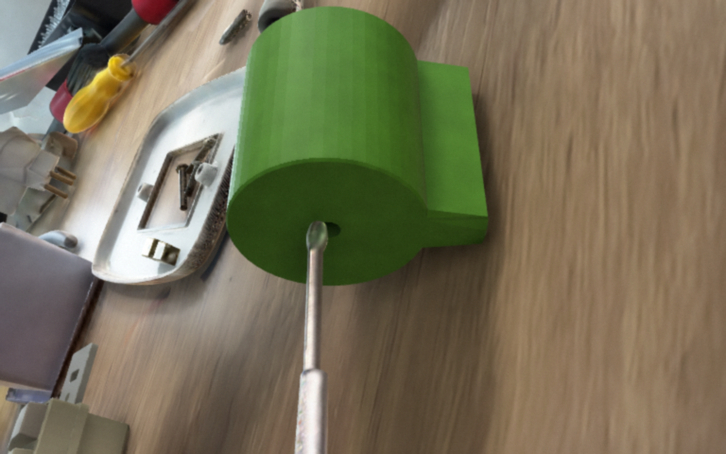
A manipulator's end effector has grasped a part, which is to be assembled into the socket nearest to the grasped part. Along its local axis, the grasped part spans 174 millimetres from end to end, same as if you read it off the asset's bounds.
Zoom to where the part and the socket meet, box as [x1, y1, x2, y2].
[210, 180, 400, 370]
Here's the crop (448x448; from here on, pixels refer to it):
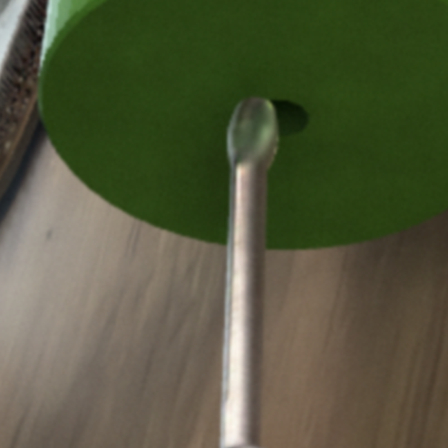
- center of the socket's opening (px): [278, 118]
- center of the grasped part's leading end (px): [254, 108]
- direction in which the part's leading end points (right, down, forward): [0.00, -0.75, 0.66]
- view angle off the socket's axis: 52.0°
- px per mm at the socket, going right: 11.8
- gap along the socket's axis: 1 mm
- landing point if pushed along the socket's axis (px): [255, 99]

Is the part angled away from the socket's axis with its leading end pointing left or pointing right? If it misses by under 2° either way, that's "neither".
neither

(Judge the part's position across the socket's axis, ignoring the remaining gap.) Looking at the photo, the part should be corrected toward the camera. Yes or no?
No

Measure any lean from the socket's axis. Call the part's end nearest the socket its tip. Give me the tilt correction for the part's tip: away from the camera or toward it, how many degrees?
Toward the camera, 2.8°
